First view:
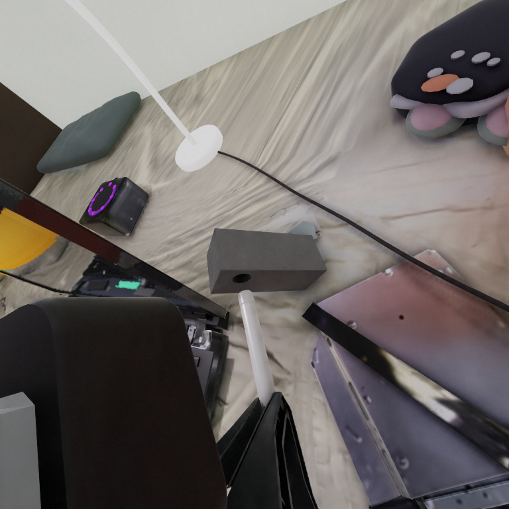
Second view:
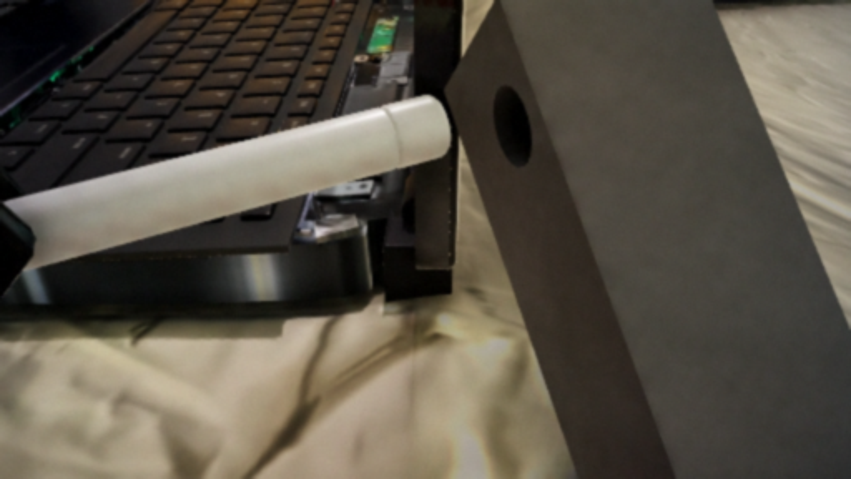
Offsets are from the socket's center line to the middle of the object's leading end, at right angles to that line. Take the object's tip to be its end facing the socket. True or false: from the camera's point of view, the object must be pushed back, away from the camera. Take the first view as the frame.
True
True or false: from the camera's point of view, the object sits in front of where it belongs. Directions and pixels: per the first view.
True
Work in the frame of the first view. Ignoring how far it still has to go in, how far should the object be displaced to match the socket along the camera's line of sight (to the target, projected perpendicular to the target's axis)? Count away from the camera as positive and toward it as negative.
+5.0 mm
